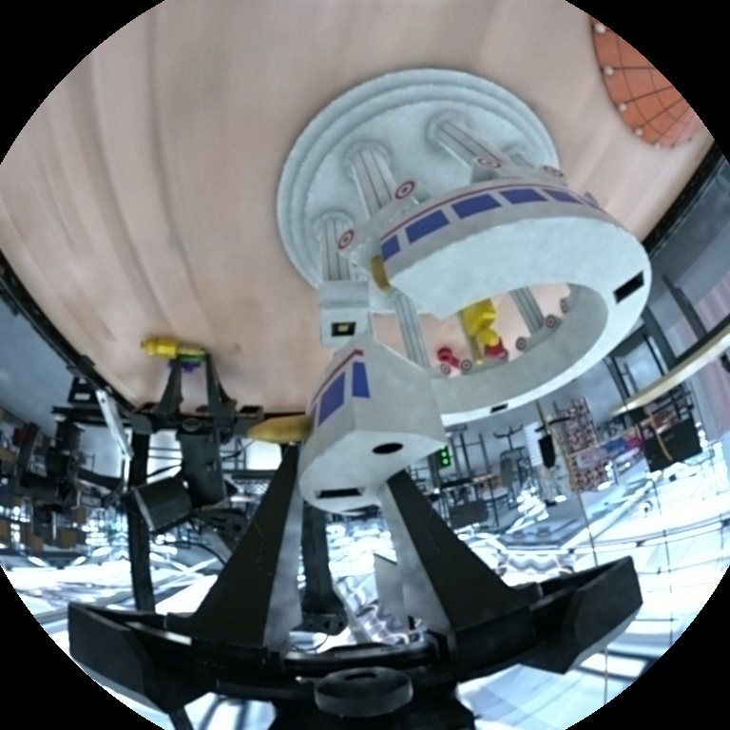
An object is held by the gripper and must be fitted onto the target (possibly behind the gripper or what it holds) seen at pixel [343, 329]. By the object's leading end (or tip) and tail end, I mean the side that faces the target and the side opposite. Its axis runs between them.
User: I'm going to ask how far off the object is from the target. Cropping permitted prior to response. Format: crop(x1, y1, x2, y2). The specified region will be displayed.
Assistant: crop(200, 210, 500, 510)
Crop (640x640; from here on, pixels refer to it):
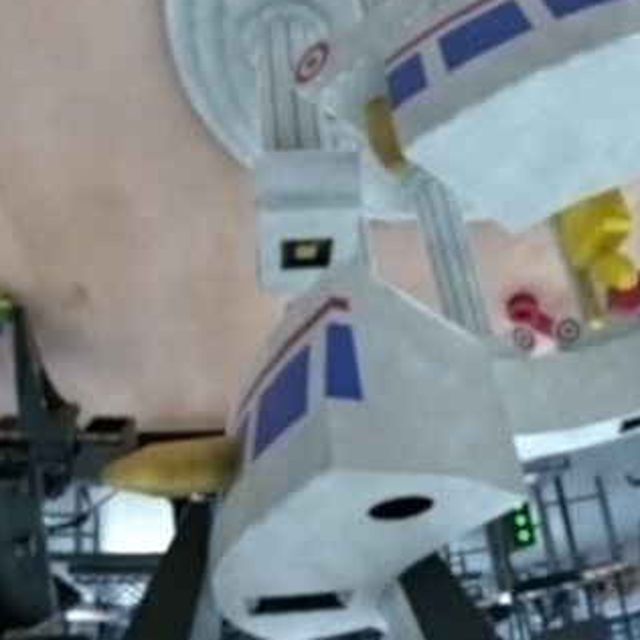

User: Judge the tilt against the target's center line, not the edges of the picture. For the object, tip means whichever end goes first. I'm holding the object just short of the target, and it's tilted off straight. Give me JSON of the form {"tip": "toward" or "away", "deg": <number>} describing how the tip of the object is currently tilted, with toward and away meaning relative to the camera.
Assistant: {"tip": "away", "deg": 9}

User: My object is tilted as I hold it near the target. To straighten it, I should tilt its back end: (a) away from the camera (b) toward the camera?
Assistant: a

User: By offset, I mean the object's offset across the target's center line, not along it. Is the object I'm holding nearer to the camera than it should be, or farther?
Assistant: It's farther than it should be.

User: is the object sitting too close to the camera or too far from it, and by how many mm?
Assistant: too far from the camera, 2 mm
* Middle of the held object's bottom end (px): (329, 463)
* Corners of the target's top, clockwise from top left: (254, 211), (363, 206), (349, 290), (259, 296)
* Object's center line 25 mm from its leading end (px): (343, 586)
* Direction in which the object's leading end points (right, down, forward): [-0.12, -0.78, 0.62]
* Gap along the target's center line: 49 mm
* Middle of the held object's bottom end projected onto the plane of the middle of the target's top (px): (306, 259)
